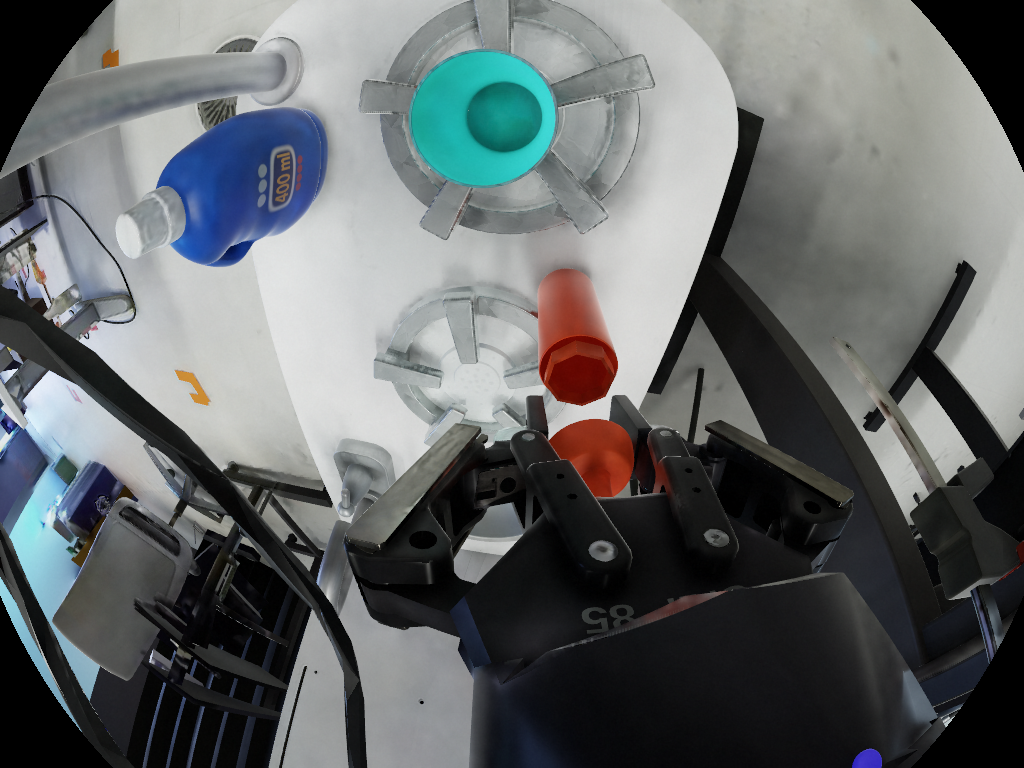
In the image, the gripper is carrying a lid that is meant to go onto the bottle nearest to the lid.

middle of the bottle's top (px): (579, 380)
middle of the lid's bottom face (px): (587, 456)
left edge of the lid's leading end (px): (541, 462)
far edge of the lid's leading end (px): (589, 487)
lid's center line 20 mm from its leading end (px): (597, 493)
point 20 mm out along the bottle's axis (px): (581, 414)
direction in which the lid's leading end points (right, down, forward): [-0.02, -0.50, 0.87]
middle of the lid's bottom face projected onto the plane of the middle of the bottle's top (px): (584, 402)
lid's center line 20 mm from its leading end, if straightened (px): (589, 500)
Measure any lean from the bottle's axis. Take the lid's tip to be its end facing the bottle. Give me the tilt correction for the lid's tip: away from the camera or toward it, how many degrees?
Toward the camera, 9°
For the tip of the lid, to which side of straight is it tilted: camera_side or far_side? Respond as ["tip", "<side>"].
["tip", "far_side"]
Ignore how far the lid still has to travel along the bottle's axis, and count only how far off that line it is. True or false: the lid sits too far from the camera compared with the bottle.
True
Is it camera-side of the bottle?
No.
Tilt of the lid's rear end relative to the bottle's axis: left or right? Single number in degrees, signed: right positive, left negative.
8
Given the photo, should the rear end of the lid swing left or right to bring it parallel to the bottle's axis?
left
